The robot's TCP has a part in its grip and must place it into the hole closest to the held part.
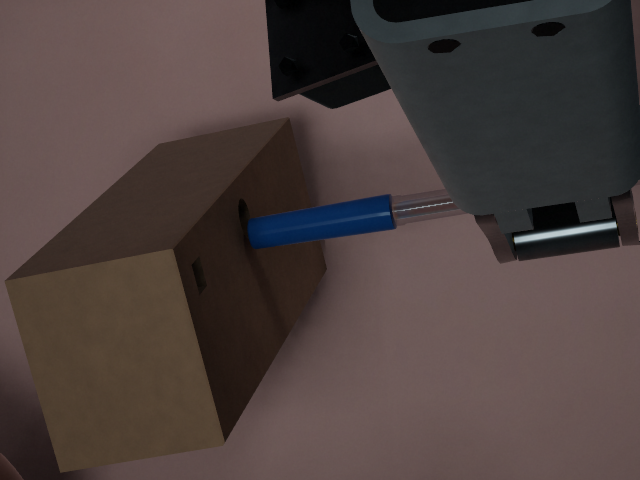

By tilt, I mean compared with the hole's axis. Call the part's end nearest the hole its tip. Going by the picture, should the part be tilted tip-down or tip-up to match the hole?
tip-down

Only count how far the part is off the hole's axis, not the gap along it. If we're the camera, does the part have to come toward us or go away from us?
away from us

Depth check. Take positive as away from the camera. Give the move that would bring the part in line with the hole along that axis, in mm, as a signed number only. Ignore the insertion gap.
+4.8

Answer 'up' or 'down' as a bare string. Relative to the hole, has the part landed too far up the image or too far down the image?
down

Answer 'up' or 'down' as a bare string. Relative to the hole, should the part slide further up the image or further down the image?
up

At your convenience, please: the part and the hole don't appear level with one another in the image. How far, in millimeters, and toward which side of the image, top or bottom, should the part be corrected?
Toward the top, 4.6 mm
